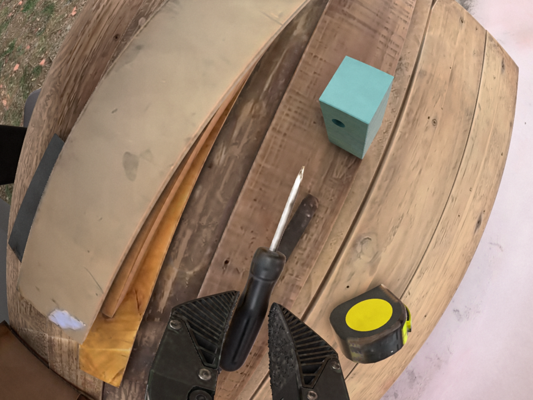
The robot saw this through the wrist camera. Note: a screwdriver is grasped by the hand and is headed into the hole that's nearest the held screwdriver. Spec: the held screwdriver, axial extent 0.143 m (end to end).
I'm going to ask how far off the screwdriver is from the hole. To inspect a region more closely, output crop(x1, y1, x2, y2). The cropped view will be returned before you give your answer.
crop(240, 80, 400, 240)
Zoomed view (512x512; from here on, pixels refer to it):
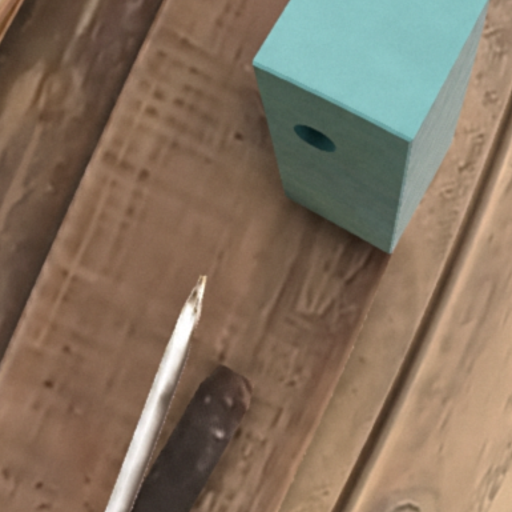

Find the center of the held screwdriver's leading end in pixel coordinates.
[204, 275]

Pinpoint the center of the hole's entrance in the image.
[314, 138]

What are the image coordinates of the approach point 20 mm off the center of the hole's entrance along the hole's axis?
[263, 225]

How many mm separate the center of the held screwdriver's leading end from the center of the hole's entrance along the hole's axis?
34.0 mm

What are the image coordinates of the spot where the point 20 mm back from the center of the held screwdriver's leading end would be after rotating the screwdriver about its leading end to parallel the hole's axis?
[146, 369]

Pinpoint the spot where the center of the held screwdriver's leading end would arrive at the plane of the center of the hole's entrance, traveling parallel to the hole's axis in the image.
[295, 122]

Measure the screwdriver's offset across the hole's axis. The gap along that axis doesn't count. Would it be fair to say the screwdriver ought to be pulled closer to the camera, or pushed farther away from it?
pushed

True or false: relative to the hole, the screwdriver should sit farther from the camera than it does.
True

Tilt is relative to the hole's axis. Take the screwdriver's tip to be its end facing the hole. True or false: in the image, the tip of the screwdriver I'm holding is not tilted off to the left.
False

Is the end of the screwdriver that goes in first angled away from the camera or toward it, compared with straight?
away
